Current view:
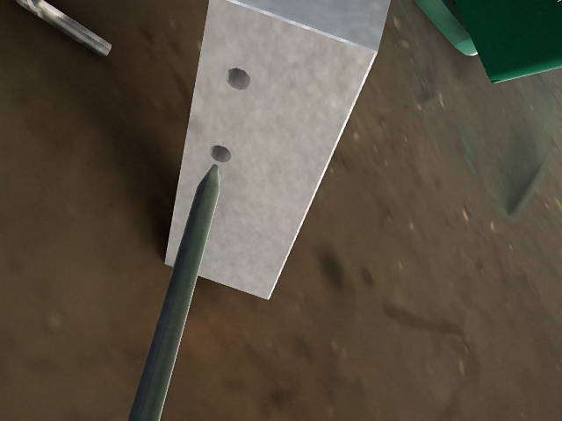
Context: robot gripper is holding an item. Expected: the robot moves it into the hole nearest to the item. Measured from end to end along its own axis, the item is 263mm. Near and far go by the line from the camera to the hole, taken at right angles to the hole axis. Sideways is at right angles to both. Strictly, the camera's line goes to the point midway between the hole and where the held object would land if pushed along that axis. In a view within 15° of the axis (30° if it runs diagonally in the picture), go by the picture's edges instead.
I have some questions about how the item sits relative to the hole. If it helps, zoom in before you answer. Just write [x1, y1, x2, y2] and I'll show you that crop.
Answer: [120, 80, 280, 240]
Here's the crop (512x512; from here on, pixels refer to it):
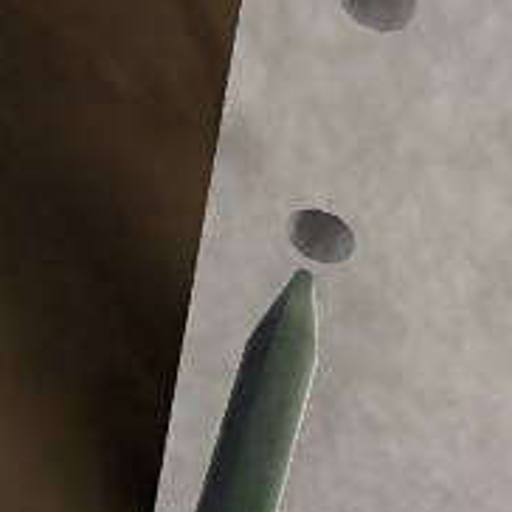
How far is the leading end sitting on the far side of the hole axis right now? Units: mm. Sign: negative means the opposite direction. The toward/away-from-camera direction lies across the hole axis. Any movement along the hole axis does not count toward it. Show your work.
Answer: Leading end at (302, 277), hole at (320, 236)
Gap along the axis ≈ 7.4 mm
Pushed straight in, it lands at (328, 219)
Its miss has a component of 19.1 px to the near side
Scale that way ≈ 7.71 px/mm
Offset = 19.1 / 7.71 = 2.5 mm
Answer: -2.5
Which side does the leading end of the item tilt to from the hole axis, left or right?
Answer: Left
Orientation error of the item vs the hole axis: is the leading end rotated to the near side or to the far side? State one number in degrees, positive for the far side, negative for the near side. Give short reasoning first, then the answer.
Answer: If it were straight, the item would be seen about 49° from end-on
It's seen about 44° from end-on
Its tail end leans 49 - 44 = 5° to the near side, so its leading end points to the far side
Answer: 5
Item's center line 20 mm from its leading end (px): (255, 446)
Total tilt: 8°
